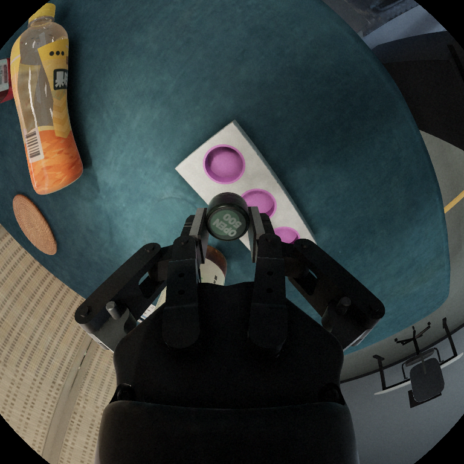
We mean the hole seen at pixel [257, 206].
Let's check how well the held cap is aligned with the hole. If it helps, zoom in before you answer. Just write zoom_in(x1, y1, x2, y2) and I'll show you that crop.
zoom_in(170, 100, 310, 240)
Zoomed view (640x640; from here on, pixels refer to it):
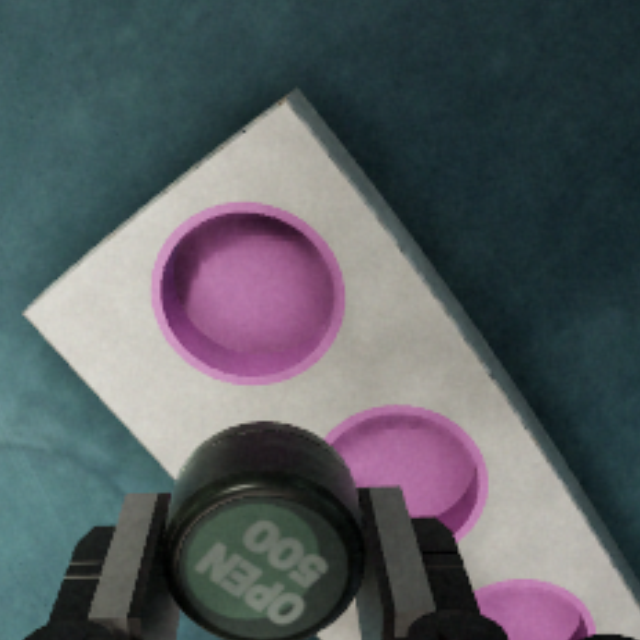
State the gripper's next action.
Swing the held cap's back end 7° left and 3° away from the camera, pivoting on its leading end. Move the held cap 23 mm right and 15 mm away from the camera. Then push it straight in.
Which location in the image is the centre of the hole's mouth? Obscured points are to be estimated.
(398, 486)
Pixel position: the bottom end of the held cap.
(265, 505)
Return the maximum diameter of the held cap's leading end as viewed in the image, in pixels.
185 px
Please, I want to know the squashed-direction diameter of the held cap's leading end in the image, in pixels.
162 px
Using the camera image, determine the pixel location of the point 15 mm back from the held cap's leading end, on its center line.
(264, 555)
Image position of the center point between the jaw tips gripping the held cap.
(265, 562)
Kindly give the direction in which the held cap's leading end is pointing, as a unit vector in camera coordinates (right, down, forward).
[-0.01, -0.58, 0.82]
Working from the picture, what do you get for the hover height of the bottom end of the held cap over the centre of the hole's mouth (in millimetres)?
38 mm
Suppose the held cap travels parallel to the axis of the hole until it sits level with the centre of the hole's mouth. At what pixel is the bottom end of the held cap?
(291, 403)
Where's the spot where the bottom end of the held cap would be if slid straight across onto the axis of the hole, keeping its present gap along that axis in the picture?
(394, 600)
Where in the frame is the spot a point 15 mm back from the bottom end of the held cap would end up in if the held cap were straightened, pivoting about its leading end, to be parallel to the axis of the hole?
(251, 559)
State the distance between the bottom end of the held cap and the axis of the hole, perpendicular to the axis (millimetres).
28 mm
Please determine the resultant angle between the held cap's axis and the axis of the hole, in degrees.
8°
